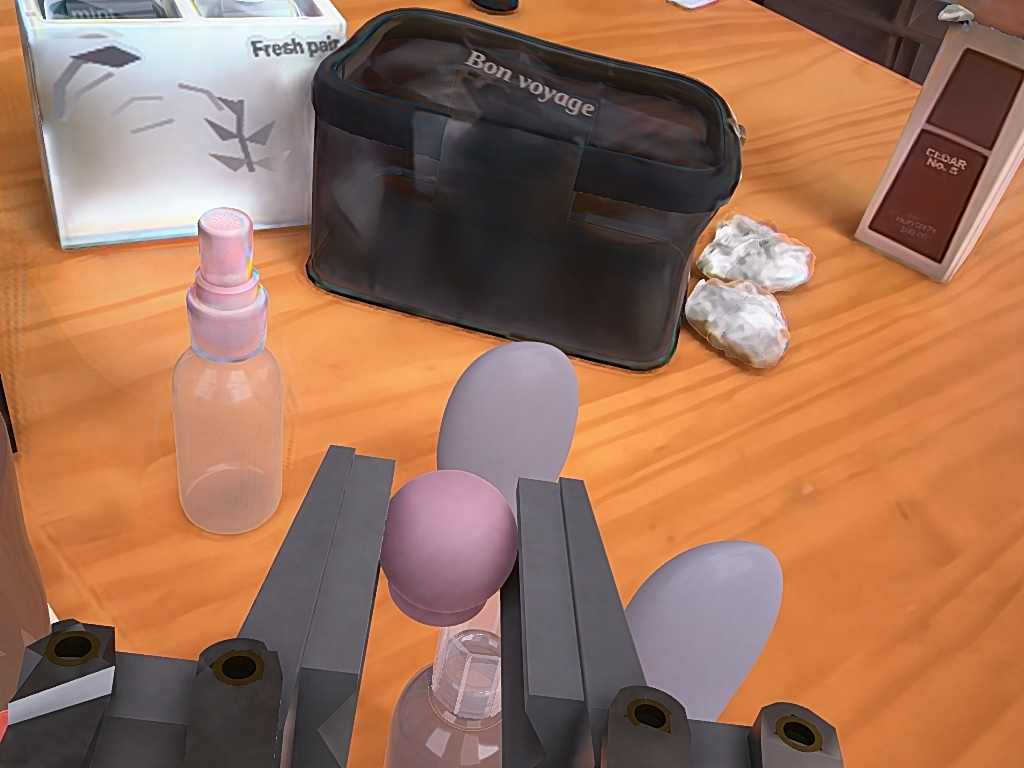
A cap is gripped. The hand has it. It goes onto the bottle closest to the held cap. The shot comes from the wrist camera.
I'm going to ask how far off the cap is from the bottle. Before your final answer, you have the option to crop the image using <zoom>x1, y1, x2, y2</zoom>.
<zoom>240, 340, 610, 710</zoom>
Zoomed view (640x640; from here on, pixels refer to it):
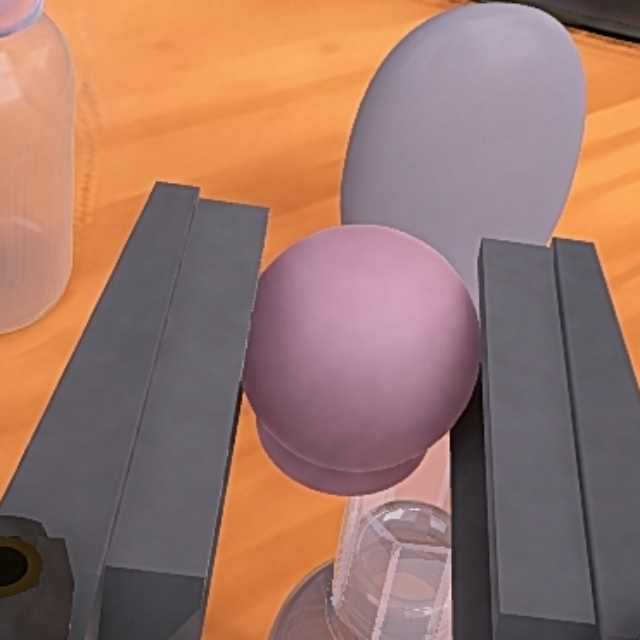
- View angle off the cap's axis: 37.5°
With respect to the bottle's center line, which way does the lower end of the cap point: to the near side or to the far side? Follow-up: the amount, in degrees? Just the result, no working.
0.5° to the far side
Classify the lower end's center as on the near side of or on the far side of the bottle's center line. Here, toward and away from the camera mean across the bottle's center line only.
Near side
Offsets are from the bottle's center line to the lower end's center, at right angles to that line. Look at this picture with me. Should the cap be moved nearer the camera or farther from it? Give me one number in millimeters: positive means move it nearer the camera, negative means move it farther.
-4 mm
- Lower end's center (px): (344, 422)
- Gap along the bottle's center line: 14 mm
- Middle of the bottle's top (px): (427, 490)
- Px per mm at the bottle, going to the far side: 7.1
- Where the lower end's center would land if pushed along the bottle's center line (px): (330, 496)
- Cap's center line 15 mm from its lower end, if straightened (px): (361, 332)
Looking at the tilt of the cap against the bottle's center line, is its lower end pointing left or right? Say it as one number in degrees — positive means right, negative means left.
-0.5
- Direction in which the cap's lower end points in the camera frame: [-0.17, 0.74, 0.65]
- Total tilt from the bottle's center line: 0.7°
